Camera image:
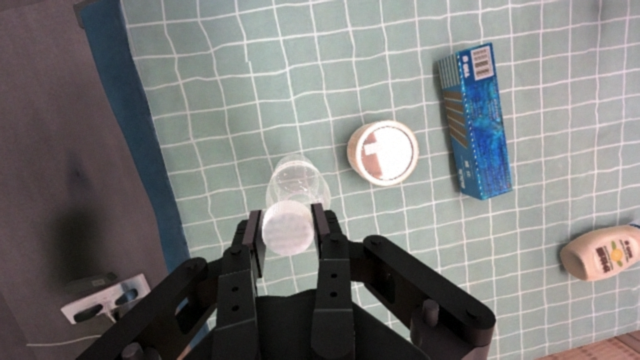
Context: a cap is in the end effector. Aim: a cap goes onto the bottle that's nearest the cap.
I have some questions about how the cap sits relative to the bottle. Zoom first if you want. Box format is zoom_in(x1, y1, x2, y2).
zoom_in(230, 150, 350, 270)
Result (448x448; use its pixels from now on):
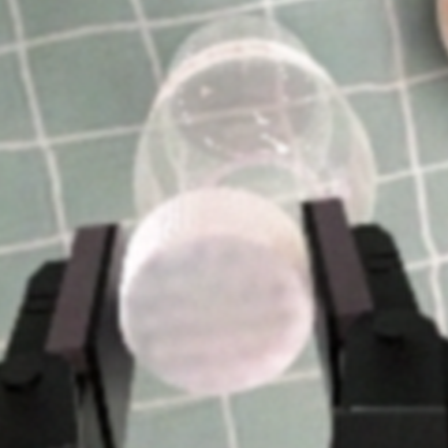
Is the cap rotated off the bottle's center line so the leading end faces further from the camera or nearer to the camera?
nearer
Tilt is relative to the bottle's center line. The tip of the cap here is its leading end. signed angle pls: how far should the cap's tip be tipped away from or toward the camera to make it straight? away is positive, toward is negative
+12°
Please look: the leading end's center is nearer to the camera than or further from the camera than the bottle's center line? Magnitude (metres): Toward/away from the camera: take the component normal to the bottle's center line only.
nearer, 0.0065 m
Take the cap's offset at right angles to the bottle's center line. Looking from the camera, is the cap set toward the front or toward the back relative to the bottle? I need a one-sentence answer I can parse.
It is set toward the front.
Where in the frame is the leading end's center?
(218, 270)
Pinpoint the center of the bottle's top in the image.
(264, 243)
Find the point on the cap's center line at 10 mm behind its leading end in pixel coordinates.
(218, 303)
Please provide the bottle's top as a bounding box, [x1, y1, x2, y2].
[198, 179, 329, 306]
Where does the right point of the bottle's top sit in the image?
(330, 238)
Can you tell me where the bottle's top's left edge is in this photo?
(198, 248)
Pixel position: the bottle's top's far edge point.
(268, 306)
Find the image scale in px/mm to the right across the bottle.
5.1
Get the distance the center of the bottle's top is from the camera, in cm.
21.1 cm
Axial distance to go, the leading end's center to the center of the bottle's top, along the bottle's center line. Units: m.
Hard to tell from this far: about 0.0320 to 0.0540 m. A closer look would settle it.
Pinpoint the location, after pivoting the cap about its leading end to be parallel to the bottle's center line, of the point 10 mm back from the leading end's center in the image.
(217, 291)
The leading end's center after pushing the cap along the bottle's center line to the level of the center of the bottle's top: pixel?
(218, 215)
